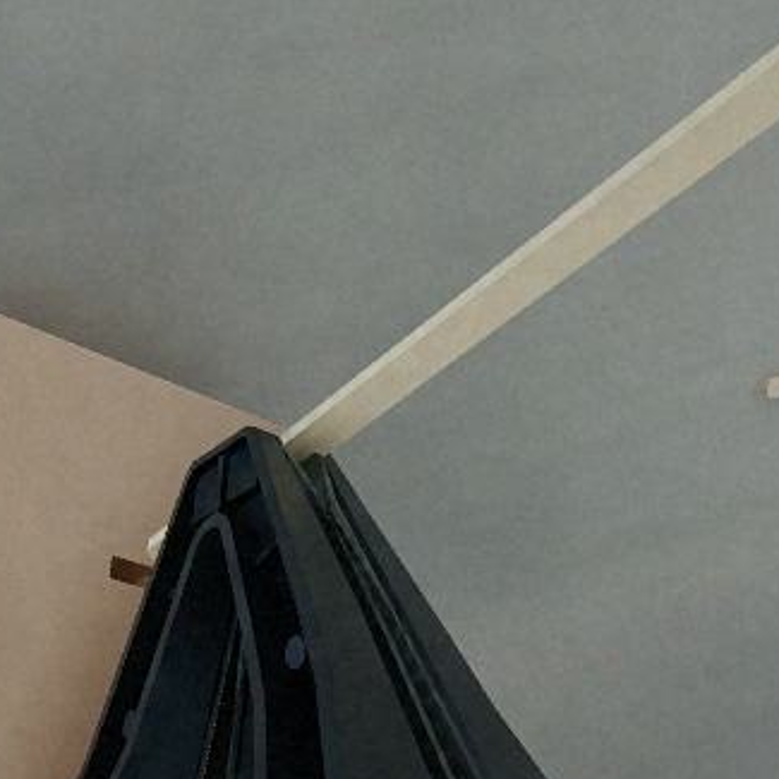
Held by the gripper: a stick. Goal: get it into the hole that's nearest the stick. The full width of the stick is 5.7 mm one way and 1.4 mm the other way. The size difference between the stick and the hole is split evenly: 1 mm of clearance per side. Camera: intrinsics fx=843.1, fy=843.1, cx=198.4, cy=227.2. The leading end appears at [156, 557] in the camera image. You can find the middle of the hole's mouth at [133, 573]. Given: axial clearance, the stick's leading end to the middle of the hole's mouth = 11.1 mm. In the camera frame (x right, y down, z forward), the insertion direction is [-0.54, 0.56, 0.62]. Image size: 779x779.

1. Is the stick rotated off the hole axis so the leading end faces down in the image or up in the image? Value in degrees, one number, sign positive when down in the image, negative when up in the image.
+3.7
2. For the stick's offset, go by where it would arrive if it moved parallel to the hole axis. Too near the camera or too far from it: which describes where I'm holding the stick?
Too near the camera.
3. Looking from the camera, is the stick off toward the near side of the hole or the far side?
Near side
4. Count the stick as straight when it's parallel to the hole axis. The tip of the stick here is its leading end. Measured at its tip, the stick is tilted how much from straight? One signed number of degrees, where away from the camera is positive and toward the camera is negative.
-10.0°
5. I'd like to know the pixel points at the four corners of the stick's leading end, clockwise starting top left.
[142, 547], [170, 557], [171, 567], [142, 557]
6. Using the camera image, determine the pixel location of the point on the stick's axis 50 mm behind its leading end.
[427, 351]
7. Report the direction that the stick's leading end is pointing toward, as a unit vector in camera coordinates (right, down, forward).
[-0.61, 0.63, 0.47]
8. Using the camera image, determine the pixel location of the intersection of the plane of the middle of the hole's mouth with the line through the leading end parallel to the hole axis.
[117, 581]
